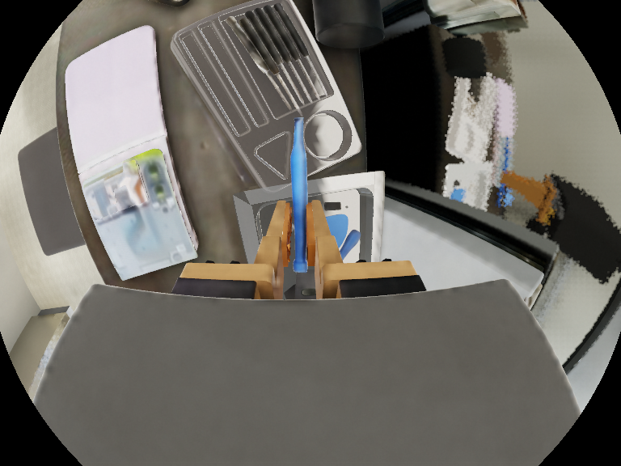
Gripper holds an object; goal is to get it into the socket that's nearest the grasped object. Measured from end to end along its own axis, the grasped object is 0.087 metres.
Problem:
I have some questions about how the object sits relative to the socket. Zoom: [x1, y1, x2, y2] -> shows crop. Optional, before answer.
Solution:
[250, 230, 350, 330]
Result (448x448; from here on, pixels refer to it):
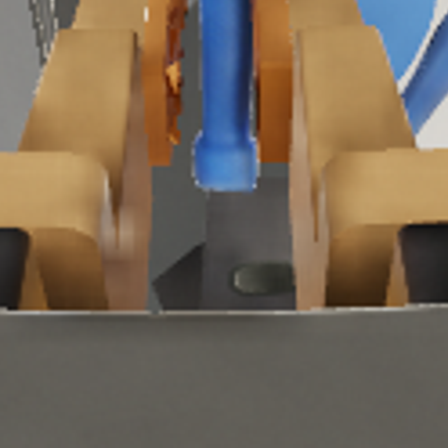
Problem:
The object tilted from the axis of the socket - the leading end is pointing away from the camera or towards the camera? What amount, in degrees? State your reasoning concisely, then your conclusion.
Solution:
If it were straight, the object would be seen about 42° from end-on
It's seen about 52° from end-on
Its back end leans 52 - 42 = 10° away from the camera, so its leading end points towards the camera
So: Towards, 10 degrees
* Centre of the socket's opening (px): (266,278)
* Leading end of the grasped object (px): (226,190)
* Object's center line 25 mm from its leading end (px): (222,28)
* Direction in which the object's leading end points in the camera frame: [0.00, 0.88, 0.47]
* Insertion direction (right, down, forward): [0.01, 0.79, 0.61]
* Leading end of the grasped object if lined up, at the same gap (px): (264,187)
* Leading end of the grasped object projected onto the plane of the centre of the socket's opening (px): (232,281)
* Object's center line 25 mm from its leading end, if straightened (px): (217,48)
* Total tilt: 10 degrees
